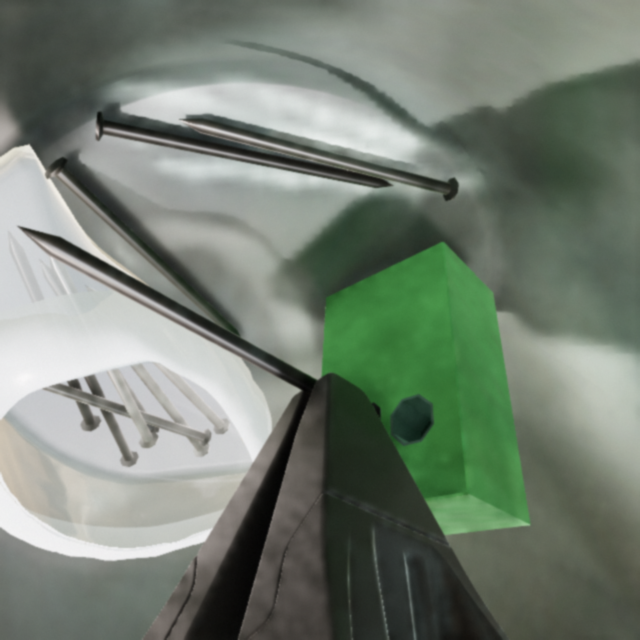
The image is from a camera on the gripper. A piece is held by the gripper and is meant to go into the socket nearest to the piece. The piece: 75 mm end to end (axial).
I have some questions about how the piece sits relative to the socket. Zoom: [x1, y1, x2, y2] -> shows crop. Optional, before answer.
[290, 360, 510, 580]
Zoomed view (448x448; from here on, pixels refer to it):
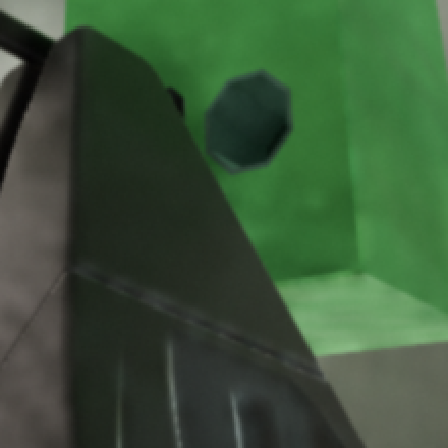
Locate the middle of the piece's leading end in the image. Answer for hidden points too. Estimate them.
(166, 119)
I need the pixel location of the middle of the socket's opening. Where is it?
(247, 121)
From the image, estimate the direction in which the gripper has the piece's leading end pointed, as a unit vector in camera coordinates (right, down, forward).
[0.72, 0.46, 0.52]
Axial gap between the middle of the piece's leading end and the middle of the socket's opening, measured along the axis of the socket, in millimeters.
13 mm
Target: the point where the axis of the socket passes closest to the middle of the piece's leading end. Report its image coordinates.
(177, 79)
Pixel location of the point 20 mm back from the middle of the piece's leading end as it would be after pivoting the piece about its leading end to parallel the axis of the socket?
(38, 48)
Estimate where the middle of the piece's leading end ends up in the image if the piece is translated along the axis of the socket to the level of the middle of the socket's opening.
(237, 158)
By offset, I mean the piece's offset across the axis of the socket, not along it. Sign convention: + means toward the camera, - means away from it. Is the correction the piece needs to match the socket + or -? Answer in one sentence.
The correction is -.
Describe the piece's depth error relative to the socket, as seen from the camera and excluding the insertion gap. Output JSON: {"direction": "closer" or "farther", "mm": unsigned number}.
{"direction": "closer", "mm": 1}
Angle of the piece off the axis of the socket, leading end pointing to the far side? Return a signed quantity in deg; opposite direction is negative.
-5
